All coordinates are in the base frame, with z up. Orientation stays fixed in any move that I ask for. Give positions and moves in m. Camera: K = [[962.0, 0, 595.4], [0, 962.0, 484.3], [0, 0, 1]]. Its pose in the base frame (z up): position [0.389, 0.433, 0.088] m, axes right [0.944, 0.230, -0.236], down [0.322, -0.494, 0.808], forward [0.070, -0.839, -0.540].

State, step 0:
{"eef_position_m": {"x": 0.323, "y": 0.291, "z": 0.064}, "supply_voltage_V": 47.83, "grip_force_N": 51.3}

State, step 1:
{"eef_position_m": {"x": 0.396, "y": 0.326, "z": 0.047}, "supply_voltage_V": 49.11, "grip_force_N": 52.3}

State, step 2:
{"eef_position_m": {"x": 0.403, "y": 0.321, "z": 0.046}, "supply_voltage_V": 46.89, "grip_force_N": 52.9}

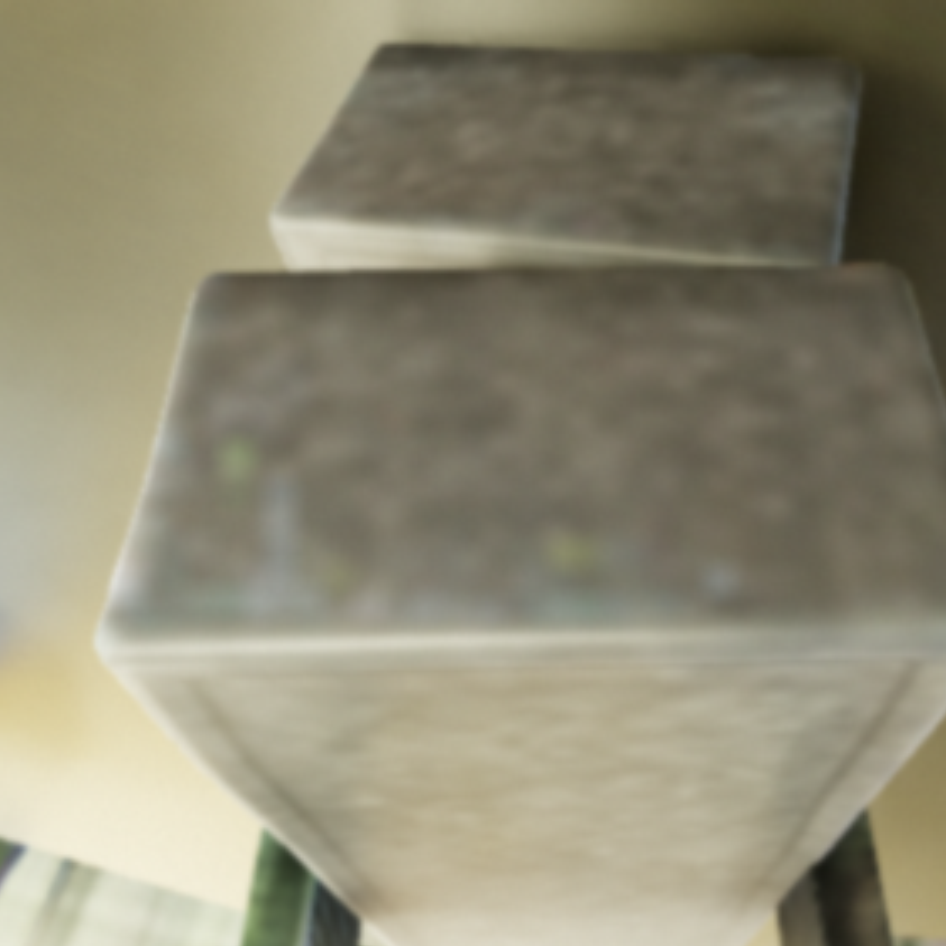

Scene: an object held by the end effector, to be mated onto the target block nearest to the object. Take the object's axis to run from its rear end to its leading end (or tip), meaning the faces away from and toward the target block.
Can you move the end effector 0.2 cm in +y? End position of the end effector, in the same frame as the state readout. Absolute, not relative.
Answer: {"x": 0.403, "y": 0.323, "z": 0.046}
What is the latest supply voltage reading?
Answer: 46.89 V
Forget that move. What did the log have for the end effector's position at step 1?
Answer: {"x": 0.396, "y": 0.326, "z": 0.047}
